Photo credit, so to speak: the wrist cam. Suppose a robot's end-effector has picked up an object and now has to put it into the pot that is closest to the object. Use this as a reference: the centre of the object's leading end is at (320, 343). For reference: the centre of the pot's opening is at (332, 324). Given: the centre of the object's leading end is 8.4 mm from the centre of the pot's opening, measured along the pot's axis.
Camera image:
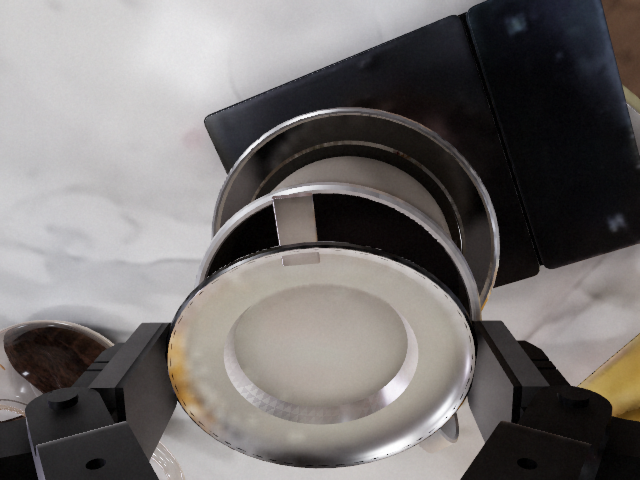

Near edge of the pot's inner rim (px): (366, 198)
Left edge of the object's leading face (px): (231, 330)
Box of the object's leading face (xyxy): [231, 271, 410, 404]
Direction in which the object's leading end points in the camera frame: [0.01, -0.56, 0.83]
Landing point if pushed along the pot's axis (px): (325, 326)
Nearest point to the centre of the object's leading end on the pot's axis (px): (327, 340)
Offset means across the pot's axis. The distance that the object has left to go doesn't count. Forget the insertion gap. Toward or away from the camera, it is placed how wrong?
Too far away from the camera
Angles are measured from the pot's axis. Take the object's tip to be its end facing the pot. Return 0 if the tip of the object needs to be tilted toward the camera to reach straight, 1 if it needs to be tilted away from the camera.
1
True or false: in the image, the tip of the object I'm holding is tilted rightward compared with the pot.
False
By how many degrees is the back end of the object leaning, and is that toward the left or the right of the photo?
10°, toward the right.
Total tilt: 15 deg
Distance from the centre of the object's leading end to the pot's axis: 1.9 mm
